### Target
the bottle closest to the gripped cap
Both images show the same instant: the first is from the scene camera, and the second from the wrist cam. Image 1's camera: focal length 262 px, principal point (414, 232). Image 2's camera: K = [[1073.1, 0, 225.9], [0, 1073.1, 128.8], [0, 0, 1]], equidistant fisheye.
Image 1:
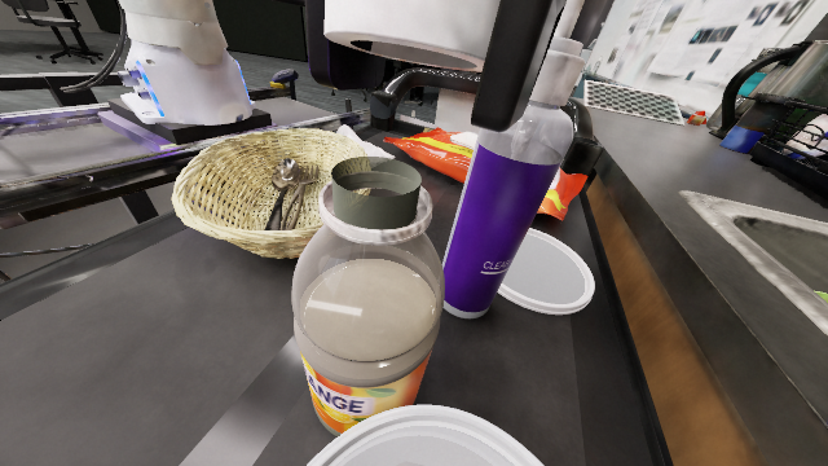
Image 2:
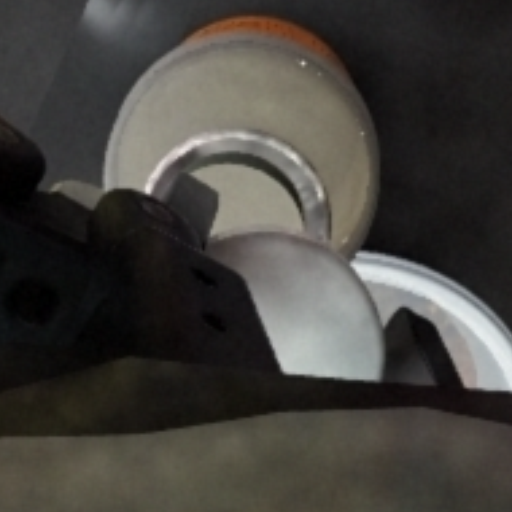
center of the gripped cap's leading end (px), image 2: (260, 345)
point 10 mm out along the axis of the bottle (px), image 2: (231, 245)
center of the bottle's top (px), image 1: (378, 196)
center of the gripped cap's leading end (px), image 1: (414, 56)
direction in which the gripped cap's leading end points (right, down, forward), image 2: [0.02, -0.01, 1.00]
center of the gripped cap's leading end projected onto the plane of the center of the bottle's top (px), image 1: (397, 211)
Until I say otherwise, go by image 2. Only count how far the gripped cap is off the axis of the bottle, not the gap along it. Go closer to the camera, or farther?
Closer.
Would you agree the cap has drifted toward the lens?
No
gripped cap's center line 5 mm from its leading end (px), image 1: (418, 25)
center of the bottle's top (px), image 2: (234, 230)
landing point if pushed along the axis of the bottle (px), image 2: (265, 271)
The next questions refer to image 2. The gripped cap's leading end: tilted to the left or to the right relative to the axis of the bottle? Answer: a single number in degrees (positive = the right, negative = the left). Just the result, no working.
-1
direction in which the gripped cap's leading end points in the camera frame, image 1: [-0.16, 0.86, 0.48]
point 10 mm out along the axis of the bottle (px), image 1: (380, 165)
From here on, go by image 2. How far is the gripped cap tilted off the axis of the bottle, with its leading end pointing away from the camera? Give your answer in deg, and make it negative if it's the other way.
9
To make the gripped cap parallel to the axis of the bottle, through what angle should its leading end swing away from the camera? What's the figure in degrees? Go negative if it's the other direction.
-9
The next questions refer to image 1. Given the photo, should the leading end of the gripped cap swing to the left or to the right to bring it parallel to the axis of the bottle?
right
